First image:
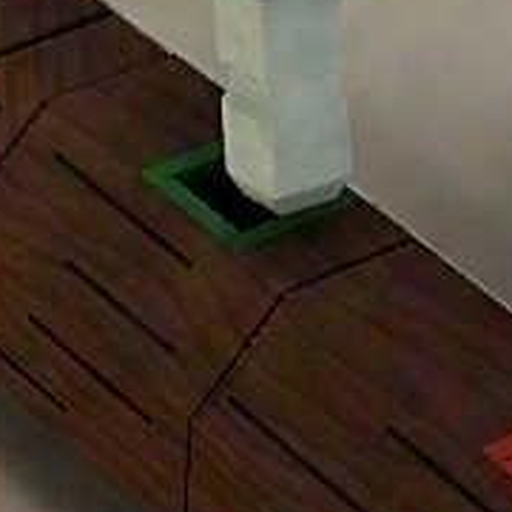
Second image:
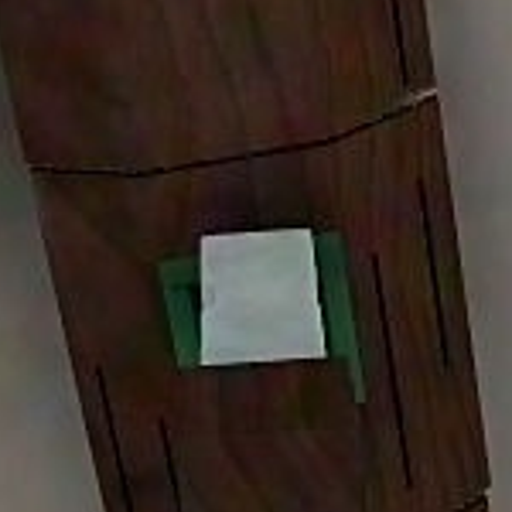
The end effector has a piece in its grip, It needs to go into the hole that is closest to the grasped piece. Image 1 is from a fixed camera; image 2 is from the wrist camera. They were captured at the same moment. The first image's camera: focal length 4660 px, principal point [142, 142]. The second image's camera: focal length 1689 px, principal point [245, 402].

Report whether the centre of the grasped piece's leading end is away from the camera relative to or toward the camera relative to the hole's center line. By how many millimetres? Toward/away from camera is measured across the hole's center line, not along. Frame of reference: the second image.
9.2 mm toward
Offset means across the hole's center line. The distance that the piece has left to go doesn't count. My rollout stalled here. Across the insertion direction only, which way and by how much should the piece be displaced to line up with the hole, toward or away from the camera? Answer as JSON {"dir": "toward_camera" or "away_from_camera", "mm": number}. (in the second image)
{"dir": "away_from_camera", "mm": 9.2}
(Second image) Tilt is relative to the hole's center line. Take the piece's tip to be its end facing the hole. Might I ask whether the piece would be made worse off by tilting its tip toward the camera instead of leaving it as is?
Yes
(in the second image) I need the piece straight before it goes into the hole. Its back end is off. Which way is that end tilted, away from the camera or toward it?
Away from the camera.
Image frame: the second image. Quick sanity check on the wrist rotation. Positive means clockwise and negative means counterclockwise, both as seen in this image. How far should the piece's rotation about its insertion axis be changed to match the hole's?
-6°
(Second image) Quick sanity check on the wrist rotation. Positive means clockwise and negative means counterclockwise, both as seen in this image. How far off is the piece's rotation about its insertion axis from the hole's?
6°
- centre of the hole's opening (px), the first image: [251, 185]
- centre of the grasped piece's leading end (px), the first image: [290, 197]
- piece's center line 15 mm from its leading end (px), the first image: [283, 90]
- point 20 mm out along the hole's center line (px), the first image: [259, 58]
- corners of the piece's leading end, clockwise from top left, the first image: [237, 195], [302, 175], [344, 199], [278, 220]
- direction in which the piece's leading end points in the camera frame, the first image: [0.07, 0.92, 0.40]
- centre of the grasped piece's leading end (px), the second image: [258, 265]
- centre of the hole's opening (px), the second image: [263, 333]
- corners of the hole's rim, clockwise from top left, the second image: [192, 285], [313, 264], [333, 379], [214, 399]
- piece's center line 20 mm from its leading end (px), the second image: [263, 361]
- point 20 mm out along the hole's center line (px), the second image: [268, 393]
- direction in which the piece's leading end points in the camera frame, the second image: [-0.02, -0.55, 0.83]
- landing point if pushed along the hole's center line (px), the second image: [257, 256]
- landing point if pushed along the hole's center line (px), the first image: [289, 221]
